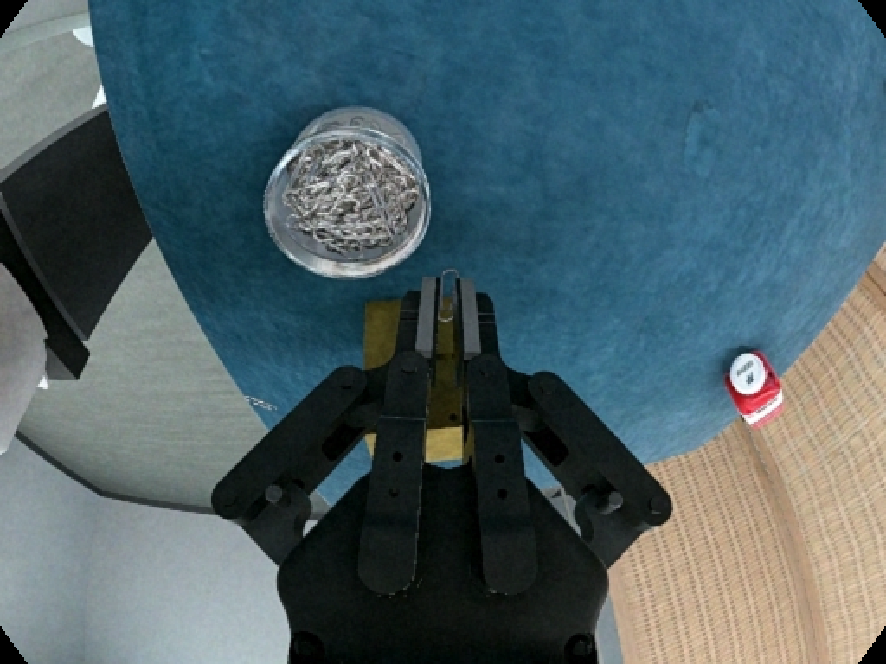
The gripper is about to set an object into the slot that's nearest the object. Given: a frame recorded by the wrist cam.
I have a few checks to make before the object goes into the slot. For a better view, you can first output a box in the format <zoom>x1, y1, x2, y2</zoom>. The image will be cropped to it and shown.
<zoom>330, 230, 510, 410</zoom>
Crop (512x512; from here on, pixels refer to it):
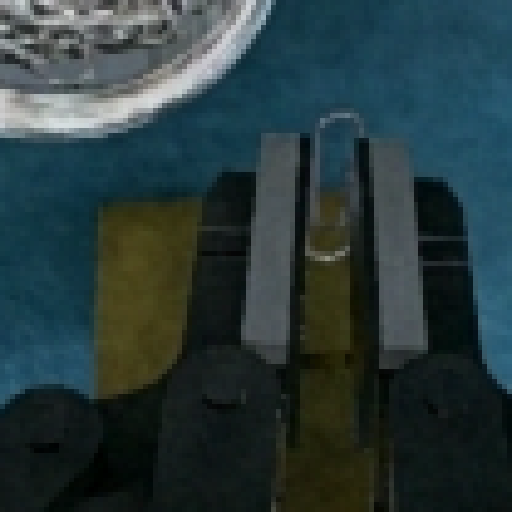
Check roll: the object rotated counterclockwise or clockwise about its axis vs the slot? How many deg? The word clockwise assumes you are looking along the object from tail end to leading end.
Unclear from this view: probably between 23° clockwise and 10° counterclockwise. A closer look or another angle would help.
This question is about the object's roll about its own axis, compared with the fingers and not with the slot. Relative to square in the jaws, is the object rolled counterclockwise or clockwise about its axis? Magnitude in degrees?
Unclear from this view: probably between 20° clockwise and 13° counterclockwise. I'd look again from closer, or from another side.
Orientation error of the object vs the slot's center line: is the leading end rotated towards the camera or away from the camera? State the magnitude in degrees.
Away, 2°
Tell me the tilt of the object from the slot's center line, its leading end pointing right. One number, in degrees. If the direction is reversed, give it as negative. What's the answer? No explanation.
0
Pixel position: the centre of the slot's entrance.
[320, 361]
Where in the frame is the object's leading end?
[327, 258]
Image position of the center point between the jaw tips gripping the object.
[330, 219]
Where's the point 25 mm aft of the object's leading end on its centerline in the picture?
[335, 133]
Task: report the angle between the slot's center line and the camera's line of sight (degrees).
38°
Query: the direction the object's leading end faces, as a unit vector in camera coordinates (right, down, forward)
[-0.04, 0.65, 0.76]
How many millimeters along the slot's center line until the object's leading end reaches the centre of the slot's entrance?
25 mm
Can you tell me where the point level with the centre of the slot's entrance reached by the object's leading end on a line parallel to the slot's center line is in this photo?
[319, 359]
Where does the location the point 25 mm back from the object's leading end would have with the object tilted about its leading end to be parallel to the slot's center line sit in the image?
[336, 130]
